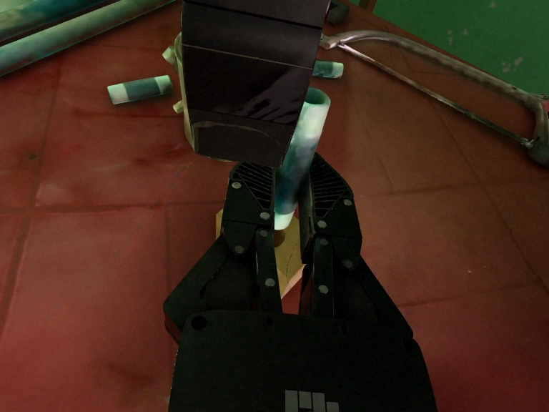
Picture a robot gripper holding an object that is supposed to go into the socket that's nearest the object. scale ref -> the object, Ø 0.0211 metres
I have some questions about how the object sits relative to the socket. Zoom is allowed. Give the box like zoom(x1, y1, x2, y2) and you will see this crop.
zoom(190, 90, 380, 280)
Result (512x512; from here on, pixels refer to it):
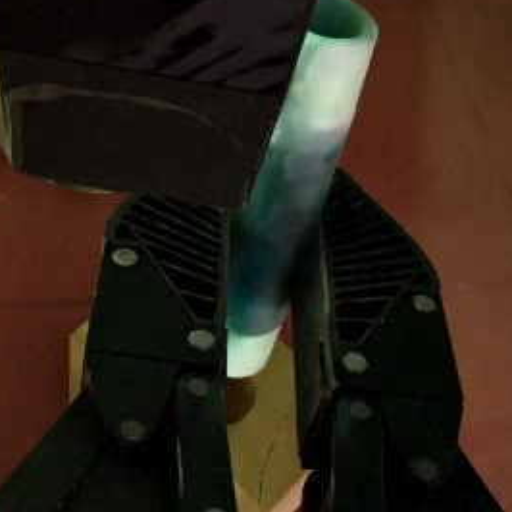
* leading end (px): (230, 348)
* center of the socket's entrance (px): (217, 390)
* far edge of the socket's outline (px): (227, 358)
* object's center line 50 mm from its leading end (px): (273, 197)
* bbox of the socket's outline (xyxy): [178, 356, 255, 426]
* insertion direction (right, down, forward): [-0.16, 0.55, 0.82]
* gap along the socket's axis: 0.034 m
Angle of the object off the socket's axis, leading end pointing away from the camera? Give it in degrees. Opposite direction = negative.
-10
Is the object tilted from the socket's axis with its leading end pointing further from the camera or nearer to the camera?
nearer
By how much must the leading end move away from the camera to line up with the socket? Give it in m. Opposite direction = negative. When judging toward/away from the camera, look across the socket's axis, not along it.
0.006
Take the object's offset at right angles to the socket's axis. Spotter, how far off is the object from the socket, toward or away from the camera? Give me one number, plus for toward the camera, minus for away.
+6 mm
